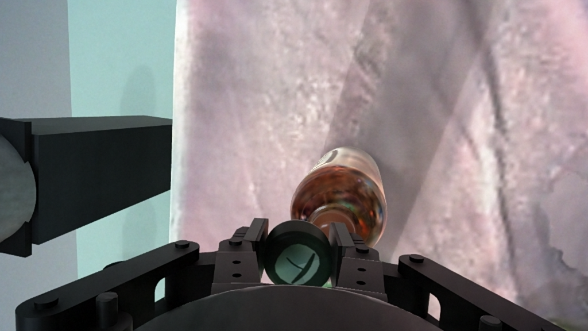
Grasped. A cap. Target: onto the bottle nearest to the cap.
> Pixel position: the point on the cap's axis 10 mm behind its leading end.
(297, 258)
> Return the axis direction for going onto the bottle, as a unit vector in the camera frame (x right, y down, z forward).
[0.18, -0.15, 0.97]
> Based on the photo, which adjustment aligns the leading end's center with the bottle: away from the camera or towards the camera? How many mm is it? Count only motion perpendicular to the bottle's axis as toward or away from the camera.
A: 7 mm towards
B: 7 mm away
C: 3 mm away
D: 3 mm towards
C
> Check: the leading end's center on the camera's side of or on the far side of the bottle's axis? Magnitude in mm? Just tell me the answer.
3 mm to the camera's side
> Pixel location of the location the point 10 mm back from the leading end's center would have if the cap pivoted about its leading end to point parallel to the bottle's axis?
(294, 256)
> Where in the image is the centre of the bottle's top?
(331, 238)
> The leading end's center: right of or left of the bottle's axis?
left
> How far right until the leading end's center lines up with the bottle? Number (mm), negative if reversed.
+15
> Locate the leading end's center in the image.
(297, 247)
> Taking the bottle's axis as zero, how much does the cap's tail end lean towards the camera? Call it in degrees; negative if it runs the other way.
-3
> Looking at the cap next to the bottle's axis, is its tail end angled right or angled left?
right
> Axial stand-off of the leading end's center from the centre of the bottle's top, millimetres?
36 mm
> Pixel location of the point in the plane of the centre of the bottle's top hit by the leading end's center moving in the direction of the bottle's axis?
(308, 224)
